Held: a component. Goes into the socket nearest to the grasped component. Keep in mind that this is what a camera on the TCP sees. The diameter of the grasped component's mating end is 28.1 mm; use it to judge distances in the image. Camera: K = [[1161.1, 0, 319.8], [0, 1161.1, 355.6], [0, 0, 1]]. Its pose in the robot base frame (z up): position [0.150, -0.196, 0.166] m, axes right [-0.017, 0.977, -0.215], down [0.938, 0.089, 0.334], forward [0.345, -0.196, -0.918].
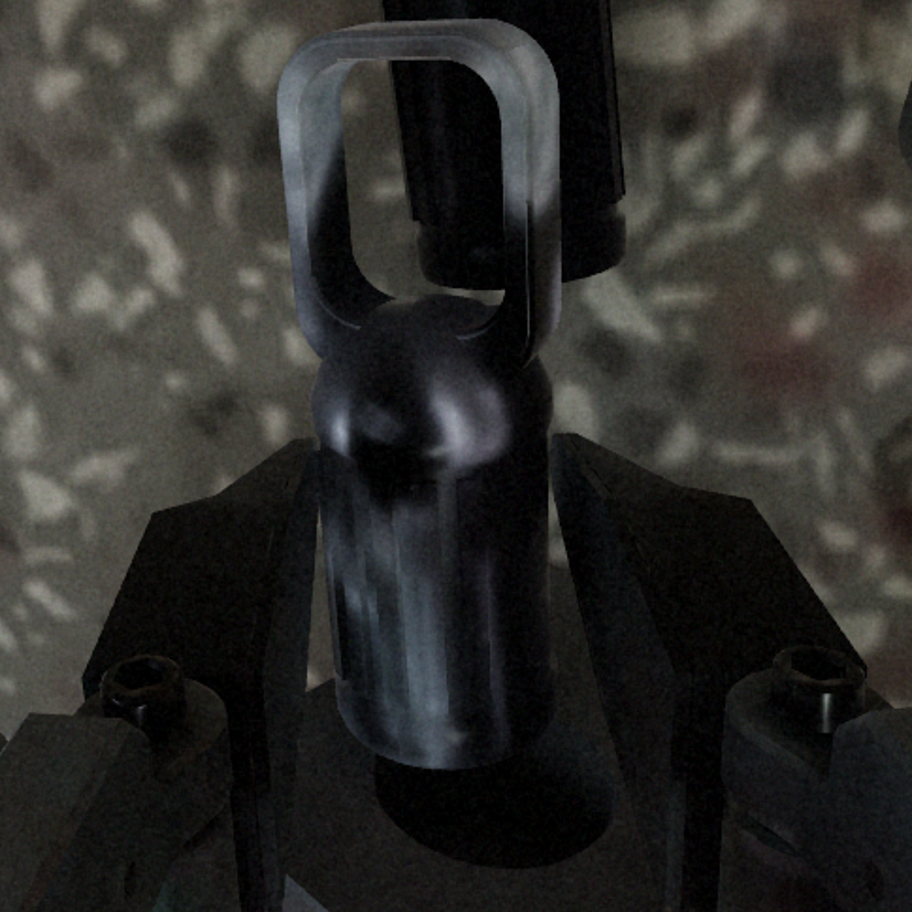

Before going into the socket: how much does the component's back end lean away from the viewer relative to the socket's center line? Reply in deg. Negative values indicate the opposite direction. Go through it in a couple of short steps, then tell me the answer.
If it were straight, the component would be seen about 54° from end-on
It's seen about 53° from end-on
Its back end leans 54 - 53 = 1° toward the viewer, so its leading end points away from the viewer
=> -1

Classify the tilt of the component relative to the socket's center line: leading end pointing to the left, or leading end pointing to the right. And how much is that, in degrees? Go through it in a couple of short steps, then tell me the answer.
Leading end at x=446, y=696
50 mm back along its center line: x=429, y=319
If it were straight, that would be at x=470, y=318
The difference has a component of 41.5 px to the left
At about 9.09 px/mm, that's 41.5 / 9.09 = 4.6 mm
Its back end leans asin(4.6 / 50) = 5° that way, so its leading end points to the right
=> Right, 5 degrees

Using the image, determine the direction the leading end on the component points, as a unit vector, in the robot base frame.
[1.00, 0.09, -0.02]

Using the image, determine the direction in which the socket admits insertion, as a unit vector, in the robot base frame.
[1.00, 0.00, 0.00]

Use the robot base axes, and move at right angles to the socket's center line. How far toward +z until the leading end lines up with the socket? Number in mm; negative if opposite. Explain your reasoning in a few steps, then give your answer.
Move to the right ≈ 6.3 mm, along [0.00, 1.00, -0.05]
Move away from the viewer ≈ -9.6 mm, along [0.00, -0.05, -1.00]
z: 6.3 × -0.05 + -9.6 × -1.0 = 9.3 mm
=> 9.3

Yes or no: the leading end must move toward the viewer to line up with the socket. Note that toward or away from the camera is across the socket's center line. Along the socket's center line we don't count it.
Yes
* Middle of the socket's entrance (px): x=493, y=775
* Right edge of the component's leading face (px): x=558, y=701
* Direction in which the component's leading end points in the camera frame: [0.08, 0.94, 0.35]
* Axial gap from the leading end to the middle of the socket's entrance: 3.3 mm
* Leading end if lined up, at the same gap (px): x=495, y=753
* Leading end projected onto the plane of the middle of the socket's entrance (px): x=445, y=718
